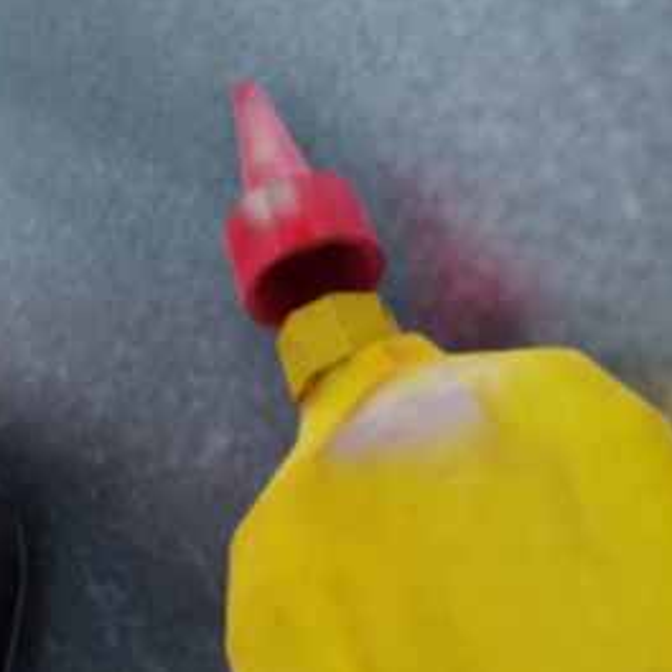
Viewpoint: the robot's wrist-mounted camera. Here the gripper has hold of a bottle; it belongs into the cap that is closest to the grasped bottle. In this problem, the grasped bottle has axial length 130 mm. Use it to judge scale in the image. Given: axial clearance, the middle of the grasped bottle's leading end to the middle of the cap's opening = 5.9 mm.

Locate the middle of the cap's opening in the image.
(315, 284)

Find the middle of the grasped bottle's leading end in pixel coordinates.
(334, 327)

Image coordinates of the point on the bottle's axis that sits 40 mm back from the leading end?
(442, 617)

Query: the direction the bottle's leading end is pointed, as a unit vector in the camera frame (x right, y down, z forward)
[-0.33, -0.66, 0.68]

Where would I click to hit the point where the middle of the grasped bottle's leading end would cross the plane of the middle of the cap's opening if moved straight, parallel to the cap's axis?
(321, 290)

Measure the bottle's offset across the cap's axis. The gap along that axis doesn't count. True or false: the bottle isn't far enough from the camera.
False

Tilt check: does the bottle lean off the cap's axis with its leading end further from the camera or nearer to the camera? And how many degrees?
Further, 1°
